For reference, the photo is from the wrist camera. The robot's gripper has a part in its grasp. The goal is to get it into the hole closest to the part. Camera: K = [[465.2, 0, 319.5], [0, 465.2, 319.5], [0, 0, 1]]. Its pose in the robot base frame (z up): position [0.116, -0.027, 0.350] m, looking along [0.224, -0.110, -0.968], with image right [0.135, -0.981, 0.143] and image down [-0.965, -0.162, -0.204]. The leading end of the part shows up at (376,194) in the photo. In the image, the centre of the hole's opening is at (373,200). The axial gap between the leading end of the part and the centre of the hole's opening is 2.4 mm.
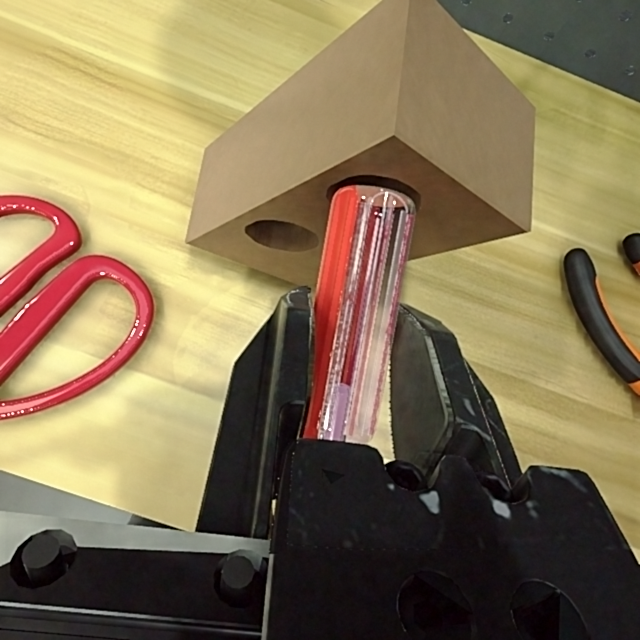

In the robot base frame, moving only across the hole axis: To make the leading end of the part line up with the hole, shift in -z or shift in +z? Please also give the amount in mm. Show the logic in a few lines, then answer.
Move right ≈ -0.4 mm, along [0.00, -0.98, 0.20]
Move away from the camera ≈ 8.0 mm, along [0.00, -0.20, -0.98]
z: -0.4 × 0.2 + 8.0 × -0.98 = -7.9 mm
=> 7.9 mm -z
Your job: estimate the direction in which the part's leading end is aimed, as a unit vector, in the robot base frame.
[0.97, 0.00, 0.25]
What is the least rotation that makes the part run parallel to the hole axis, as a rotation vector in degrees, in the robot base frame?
[0, 15, 0]
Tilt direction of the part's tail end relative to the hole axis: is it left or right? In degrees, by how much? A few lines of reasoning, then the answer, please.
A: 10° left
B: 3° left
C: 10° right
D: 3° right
Leading end at (376,194)
50 mm back along its center line: (343,381)
If it were straight, that would be at (353,384)
The difference has a component of 11.1 px left
At about 3.98 px/mm, that's 11.1 / 3.98 = 2.8 mm
Its tail end leans asin(2.8 / 50) = 3° that way, so its leading end points right
=> B
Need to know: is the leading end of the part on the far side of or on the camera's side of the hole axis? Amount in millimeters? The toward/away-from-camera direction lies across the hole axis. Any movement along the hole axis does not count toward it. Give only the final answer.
8.0 mm to the camera's side
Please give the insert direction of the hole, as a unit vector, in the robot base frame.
[1.00, 0.00, 0.00]
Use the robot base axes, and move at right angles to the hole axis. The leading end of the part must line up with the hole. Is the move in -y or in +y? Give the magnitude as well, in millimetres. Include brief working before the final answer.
Move right ≈ -0.4 mm, along [0.00, -0.98, 0.20]
Move away from the camera ≈ 8.0 mm, along [0.00, -0.20, -0.98]
y: -0.4 × -0.98 + 8.0 × -0.2 = -1.2 mm
=> 1.2 mm -y
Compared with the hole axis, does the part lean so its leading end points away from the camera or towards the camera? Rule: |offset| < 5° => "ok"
towards
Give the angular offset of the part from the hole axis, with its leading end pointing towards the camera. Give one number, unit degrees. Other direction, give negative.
14
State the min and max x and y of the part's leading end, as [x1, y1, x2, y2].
[336, 182, 415, 205]
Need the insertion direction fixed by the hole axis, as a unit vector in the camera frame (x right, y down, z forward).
[0.13, -0.97, 0.22]
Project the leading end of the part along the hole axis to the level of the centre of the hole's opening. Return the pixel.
(377,186)
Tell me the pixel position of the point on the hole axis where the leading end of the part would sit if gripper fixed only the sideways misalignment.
(372,208)
